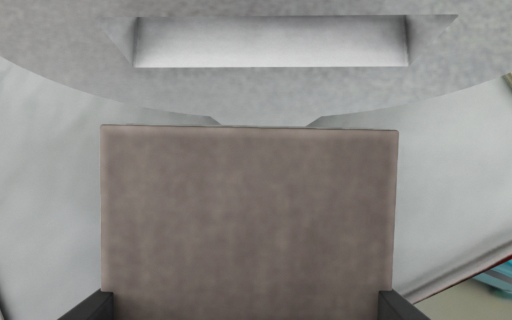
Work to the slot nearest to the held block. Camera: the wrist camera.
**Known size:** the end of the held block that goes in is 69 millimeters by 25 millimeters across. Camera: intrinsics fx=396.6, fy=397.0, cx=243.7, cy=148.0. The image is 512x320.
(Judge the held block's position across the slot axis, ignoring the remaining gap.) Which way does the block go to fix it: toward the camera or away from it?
Toward the camera, 17.7 mm.
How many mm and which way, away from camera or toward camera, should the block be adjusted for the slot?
17.7 mm toward the camera.
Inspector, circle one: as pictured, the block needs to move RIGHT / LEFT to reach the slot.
Right
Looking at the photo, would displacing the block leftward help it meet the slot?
No
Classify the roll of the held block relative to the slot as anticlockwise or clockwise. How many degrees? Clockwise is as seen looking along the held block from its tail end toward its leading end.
1° clockwise
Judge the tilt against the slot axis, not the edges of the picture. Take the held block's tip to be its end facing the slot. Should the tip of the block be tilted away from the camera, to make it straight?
Yes
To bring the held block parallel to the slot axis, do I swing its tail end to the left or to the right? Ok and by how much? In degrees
1° right
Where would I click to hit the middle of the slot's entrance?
x=271, y=45
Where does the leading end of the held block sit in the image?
x=248, y=126
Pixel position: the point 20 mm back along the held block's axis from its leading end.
x=247, y=202
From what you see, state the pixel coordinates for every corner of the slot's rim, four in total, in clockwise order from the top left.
x=92, y=17, x=460, y=14, x=408, y=66, x=133, y=67
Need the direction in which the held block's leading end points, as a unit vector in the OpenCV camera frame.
[0.02, -1.00, -0.07]
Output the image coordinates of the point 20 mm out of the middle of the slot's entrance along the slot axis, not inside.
x=271, y=133
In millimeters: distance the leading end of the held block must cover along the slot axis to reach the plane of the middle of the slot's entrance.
14.3 mm
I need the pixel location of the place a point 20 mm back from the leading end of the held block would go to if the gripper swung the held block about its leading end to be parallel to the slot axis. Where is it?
x=248, y=203
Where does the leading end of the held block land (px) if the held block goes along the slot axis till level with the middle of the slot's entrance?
x=249, y=73
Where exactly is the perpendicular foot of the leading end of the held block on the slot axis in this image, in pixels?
x=271, y=107
